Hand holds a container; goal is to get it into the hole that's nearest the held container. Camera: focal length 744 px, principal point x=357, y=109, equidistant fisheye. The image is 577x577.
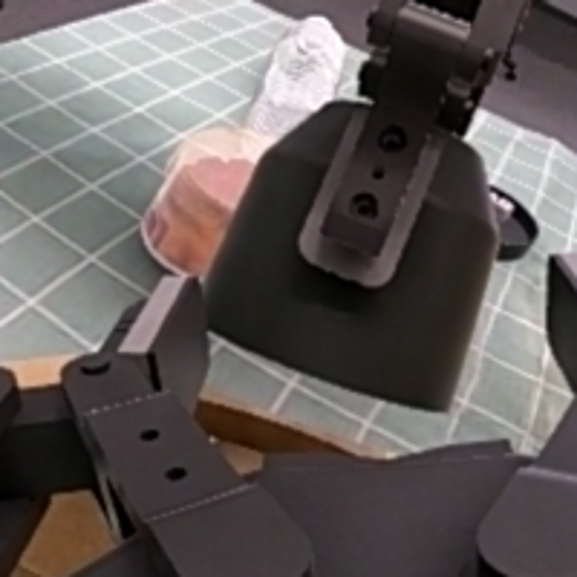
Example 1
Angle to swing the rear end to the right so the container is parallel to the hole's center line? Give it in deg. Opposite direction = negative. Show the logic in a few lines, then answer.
Leading end at x=318, y=363
20 mm back along its center line: x=343, y=296
If it were straight, that would be at x=342, y=296
The difference has a component of 1.7 px to the right
At about 3.63 px/mm, that's 1.7 / 3.63 = 0.5 mm
Its rear end leans asin(0.5 / 20) = 1° that way, so its leading end points to the left
Answer: -1

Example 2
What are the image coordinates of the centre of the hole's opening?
x=268, y=445

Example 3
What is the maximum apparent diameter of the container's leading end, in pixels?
281 px

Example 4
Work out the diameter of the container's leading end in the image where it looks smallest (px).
26 px

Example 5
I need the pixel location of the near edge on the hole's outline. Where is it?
x=253, y=480

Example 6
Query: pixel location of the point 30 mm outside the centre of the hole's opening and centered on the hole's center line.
x=305, y=343

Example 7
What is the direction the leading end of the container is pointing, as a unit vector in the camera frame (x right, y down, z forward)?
[-0.35, 0.91, -0.24]

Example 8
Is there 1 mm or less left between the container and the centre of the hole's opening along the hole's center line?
no

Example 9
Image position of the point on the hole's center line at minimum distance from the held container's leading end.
x=299, y=359

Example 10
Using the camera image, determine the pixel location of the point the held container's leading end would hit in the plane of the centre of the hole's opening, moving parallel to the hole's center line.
x=288, y=447
